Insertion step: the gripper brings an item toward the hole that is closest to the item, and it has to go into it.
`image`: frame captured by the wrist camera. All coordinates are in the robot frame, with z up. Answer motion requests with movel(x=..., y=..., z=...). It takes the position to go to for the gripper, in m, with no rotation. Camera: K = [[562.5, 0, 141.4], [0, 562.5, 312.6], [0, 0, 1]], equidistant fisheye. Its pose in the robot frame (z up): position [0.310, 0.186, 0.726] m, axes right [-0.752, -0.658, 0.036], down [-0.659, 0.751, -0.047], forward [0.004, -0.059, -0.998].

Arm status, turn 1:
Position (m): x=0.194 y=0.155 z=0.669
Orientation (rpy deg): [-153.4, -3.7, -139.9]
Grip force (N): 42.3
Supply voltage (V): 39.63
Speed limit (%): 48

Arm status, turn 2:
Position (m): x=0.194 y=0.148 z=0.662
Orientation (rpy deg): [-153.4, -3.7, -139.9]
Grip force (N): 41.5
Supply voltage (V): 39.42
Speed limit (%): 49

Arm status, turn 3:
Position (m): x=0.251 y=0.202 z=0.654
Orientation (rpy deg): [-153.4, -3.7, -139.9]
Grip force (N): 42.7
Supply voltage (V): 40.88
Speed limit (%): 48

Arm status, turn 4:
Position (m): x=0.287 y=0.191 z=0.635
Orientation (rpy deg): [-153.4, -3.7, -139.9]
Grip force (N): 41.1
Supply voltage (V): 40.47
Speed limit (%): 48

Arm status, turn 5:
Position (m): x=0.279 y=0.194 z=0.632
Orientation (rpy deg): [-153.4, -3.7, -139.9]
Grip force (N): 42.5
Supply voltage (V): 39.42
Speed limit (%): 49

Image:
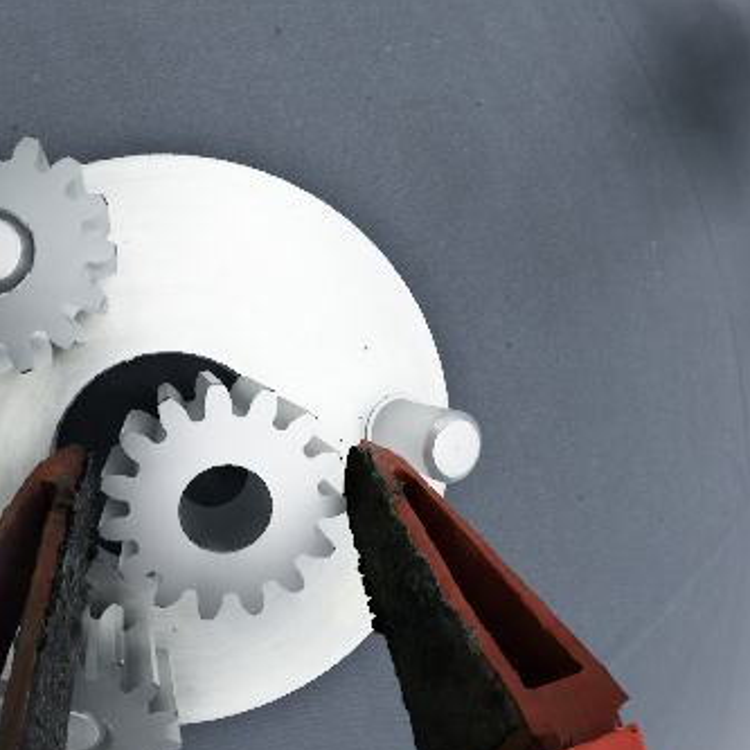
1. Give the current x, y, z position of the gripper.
x=0.279 y=0.194 z=0.632
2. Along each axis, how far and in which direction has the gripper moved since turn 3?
x=0.028 y=-0.008 z=-0.022
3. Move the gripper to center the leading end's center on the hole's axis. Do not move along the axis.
movel(x=0.285, y=0.200, z=0.632)
